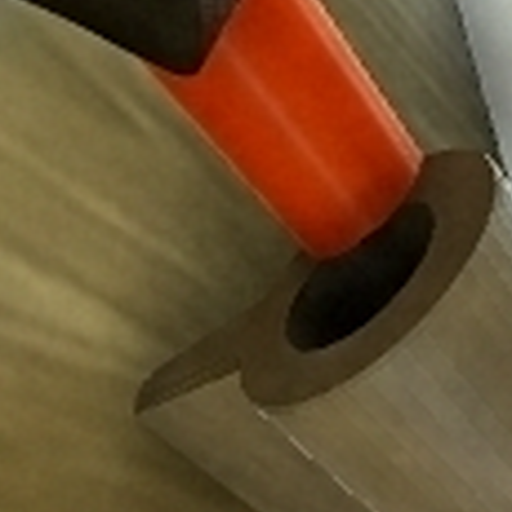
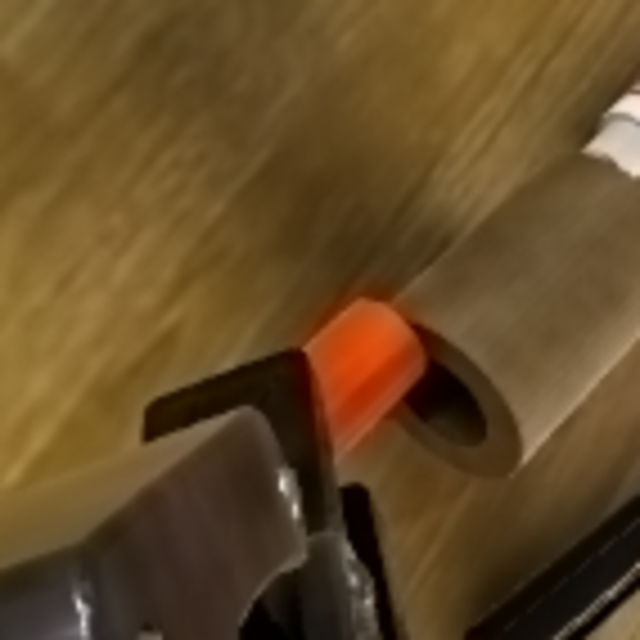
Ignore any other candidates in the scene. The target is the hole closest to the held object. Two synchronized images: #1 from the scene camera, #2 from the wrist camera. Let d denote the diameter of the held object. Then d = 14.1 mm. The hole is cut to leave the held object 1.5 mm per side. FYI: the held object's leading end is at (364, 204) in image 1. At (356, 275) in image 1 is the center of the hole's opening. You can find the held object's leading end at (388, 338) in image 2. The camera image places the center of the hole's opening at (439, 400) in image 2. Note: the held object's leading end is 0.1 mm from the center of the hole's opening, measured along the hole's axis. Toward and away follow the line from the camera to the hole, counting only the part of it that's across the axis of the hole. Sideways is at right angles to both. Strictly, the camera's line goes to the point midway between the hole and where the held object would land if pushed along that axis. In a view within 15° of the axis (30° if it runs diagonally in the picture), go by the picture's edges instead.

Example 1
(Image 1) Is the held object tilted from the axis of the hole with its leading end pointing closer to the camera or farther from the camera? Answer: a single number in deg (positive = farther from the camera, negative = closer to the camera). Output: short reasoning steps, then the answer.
Leading end at (364, 204)
10 mm back along its center line: (291, 111)
If it were straight, that would be at (291, 111)
The difference has a component of 0.1 px farther from the camera
At about 3.08 px/mm, that's 0.1 / 3.08 = 0.0 mm
Its tail end leans asin(0.0 / 10) = 0° that way
Final answer: 0
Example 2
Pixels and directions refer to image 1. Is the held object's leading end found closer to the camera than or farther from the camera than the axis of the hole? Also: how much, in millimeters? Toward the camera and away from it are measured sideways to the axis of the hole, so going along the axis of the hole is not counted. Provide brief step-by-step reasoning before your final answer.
Image 1: leading end at (364, 204), hole at (356, 275)
Image 2: leading end at (388, 338), hole at (439, 400)
Let g be the gap along the axis, d the offset away from image 1's camera, and s the offset to the right in image 1
s ≈ 4.6 mm
In image 1 it looks 4.1 mm out along the axis: 0.92 g + 0.38 d - 0.01 s = 4.1
In image 2 it looks -11.2 mm across the axis (right is positive): -0.99 d - 0.17 s = -11.2
Solving: g = 0.2 mm, d = 10.5 mm
Final answer: 10.5 mm farther
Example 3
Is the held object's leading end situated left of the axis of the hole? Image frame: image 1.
no
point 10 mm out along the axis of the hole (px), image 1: (276, 181)
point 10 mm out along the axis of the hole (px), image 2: (394, 445)
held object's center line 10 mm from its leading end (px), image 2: (341, 382)
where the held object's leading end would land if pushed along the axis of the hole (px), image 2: (389, 338)
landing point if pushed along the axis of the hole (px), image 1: (364, 205)
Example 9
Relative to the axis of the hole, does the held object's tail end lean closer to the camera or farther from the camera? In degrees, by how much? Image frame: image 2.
0°
